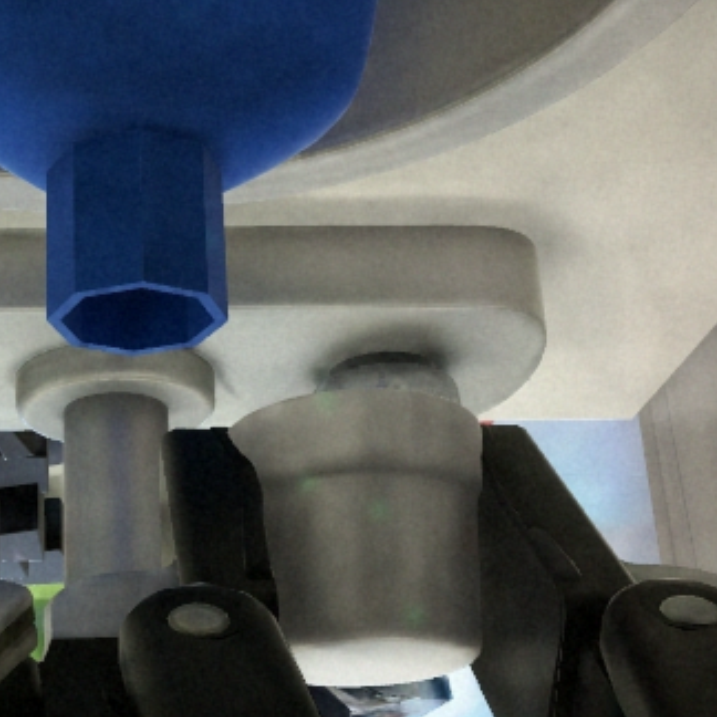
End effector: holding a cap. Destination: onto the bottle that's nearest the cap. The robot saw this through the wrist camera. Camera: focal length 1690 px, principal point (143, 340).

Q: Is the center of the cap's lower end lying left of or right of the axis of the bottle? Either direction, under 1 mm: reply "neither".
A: right

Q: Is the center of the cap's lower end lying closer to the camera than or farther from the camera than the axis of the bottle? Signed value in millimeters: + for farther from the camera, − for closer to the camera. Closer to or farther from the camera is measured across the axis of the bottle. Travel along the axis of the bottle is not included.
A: -13

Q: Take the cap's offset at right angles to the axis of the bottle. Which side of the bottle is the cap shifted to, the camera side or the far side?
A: The camera side, 13 mm.

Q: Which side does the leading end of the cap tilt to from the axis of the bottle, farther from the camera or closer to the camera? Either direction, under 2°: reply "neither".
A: neither

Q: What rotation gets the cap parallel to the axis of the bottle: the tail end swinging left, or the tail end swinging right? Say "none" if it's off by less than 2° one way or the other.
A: none
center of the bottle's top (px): (137, 321)
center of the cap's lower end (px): (351, 435)
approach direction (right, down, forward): [-0.03, -0.92, 0.40]
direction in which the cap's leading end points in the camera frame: [-0.02, -0.91, 0.41]
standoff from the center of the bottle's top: 19 mm
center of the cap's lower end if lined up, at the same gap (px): (142, 486)
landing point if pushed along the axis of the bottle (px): (336, 260)
